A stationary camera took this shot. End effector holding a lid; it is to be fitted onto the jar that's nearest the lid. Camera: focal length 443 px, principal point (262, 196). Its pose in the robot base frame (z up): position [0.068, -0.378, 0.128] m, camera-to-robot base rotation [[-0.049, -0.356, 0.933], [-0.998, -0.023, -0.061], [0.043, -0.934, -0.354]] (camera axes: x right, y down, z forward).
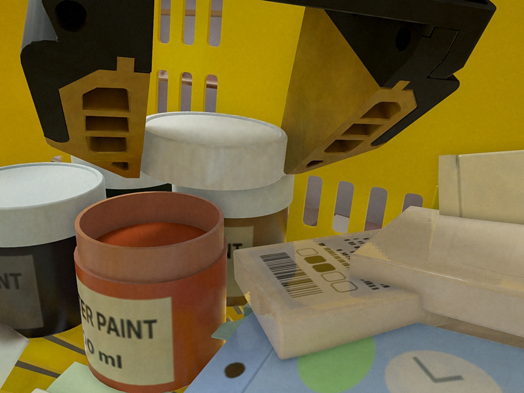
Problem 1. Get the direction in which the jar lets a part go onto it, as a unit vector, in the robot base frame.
[0.00, 0.00, -1.00]
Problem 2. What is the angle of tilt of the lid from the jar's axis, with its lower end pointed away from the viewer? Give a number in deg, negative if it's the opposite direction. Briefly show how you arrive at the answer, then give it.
Lower end at (211, 165)
10 mm back along its center line: (213, 139)
If it were straight, that would be at (211, 139)
The difference has a component of 0.1 px toward the viewer
At about 0.67 px/mm, that's 0.1 / 0.67 = 0.1 mm
Its back end leans asin(0.1 / 10) = 1° that way, so its lower end points away from the viewer
=> 1
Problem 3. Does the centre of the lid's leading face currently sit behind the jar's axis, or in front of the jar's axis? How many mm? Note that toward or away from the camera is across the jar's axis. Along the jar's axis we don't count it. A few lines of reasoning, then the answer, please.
Lower end at (211, 165), jar at (151, 216)
Gap along the axis ≈ 11.5 mm
Pushed straight on, it lands at (211, 194)
Its miss has a component of 20.3 px away from the viewer
Scale that way ≈ 1.03 px/mm
Offset = 20.3 / 1.03 = 19.7 mm
=> Behind, 19.7 mm
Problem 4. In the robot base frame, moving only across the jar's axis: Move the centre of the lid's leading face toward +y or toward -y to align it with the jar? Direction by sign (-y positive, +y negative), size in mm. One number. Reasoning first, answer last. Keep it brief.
Move to the right ≈ -21.2 mm, along [0.12, -0.99, 0.00]
Move away from the viewer ≈ -19.7 mm, along [0.99, 0.12, 0.00]
y: -21.2 × -0.99 + -19.7 × 0.12 = 18.6 mm
=> -18.6
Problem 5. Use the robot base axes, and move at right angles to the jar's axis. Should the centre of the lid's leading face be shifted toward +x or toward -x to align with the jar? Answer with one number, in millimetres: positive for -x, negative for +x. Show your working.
Move to the right ≈ -21.2 mm, along [0.12, -0.99, 0.00]
Move away from the viewer ≈ -19.7 mm, along [0.99, 0.12, 0.00]
x: -21.2 × 0.12 + -19.7 × 0.99 = -22.0 mm
=> 22.0
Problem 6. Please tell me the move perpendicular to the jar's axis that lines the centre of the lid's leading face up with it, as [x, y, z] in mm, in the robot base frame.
[-22.2, 18.7, 0.0]
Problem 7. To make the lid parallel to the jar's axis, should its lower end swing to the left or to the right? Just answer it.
Right
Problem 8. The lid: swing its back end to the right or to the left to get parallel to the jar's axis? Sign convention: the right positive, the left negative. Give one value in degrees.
-3
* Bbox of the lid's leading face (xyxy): [137, 146, 282, 191]
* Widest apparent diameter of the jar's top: 149 px
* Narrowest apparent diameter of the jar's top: 57 px
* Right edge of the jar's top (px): (224, 214)
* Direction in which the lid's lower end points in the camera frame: [-0.10, 0.93, 0.36]
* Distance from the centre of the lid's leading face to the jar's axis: 29.0 mm
